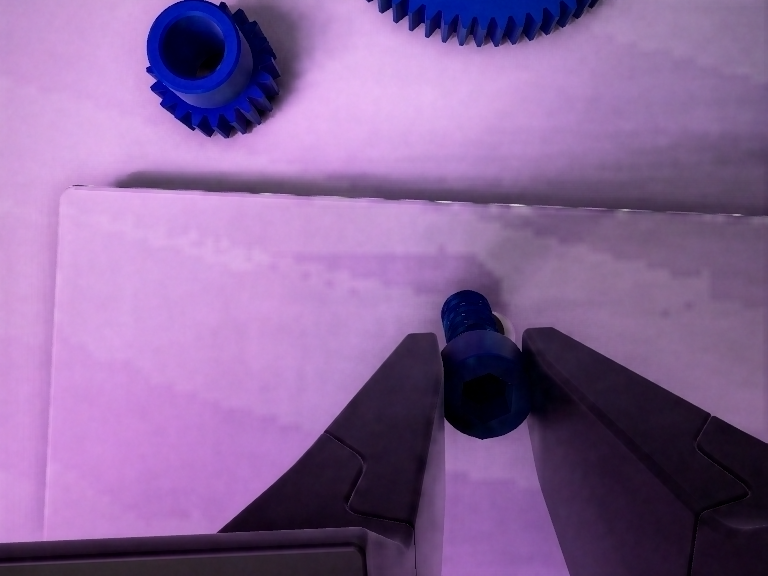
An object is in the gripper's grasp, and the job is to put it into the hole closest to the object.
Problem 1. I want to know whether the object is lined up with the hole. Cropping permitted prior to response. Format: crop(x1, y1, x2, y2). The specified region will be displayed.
crop(370, 230, 600, 460)
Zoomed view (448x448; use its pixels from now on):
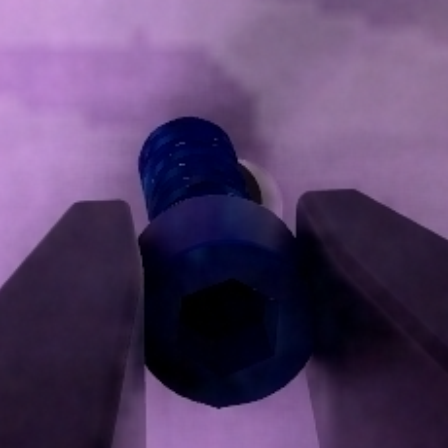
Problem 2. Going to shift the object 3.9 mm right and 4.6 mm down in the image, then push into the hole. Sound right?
No. Tilt the object's back end 22 degrees up in the image, pivoting on its leading end. Then make that move, and push it straight in.
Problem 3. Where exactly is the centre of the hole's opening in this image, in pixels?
(229, 211)
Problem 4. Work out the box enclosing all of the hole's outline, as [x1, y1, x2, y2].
[177, 159, 280, 263]
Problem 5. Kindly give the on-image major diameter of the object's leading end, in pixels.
98 px
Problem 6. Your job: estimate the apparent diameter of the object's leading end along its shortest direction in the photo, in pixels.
89 px
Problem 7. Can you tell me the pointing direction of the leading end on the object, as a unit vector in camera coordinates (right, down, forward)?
[0.00, -0.37, 0.93]
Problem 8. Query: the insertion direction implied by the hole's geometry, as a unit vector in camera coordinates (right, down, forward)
[0.03, 0.00, 1.00]
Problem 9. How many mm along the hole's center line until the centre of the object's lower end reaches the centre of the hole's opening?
Can't tell exactly when looking along the axis: about 0 to 14 mm. A look from the side would help.
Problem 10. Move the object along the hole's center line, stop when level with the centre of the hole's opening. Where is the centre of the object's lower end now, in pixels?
(183, 158)
